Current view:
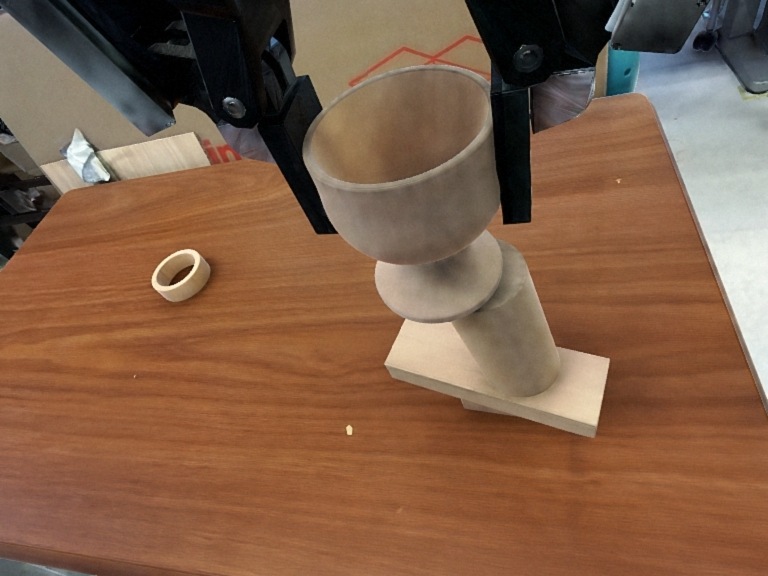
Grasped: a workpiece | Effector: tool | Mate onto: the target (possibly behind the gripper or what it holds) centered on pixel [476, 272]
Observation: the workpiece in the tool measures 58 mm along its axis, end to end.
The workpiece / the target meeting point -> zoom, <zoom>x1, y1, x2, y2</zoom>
<zoom>320, 120, 610, 410</zoom>
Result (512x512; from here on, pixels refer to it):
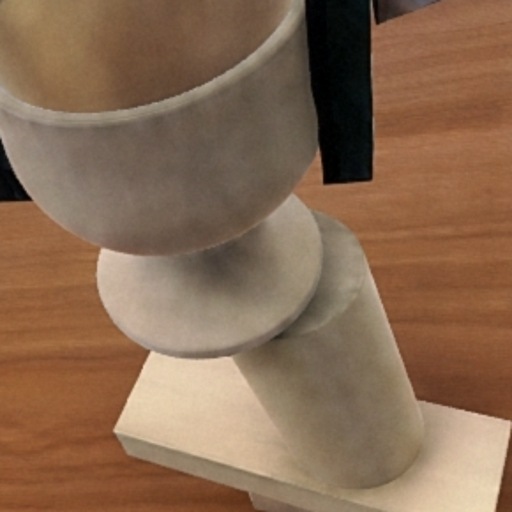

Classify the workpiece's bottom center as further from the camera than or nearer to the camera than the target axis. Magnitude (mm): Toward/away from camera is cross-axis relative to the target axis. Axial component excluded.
further, 3 mm

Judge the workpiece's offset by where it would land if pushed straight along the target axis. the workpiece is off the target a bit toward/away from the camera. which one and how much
away, 3 mm

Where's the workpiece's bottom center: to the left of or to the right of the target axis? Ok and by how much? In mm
left, 12 mm

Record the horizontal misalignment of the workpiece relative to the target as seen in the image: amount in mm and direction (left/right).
12 mm left

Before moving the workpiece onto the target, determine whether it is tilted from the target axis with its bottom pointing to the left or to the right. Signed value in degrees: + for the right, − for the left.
-1

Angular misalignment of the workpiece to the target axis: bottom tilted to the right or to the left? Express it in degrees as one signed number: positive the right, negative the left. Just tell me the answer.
-1

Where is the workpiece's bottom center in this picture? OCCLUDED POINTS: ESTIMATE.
[208, 268]

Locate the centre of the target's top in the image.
[276, 268]

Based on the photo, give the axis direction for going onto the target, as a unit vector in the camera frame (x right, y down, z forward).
[0.28, 0.59, 0.75]

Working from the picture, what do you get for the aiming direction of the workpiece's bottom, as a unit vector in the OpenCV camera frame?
[0.26, 0.58, 0.77]

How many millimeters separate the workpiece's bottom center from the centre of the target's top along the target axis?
2 mm

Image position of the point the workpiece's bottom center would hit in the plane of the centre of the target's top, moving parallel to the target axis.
[210, 273]

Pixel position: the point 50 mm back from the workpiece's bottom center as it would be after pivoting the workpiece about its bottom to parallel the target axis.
[140, 44]

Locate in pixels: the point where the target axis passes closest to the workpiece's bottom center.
[275, 262]
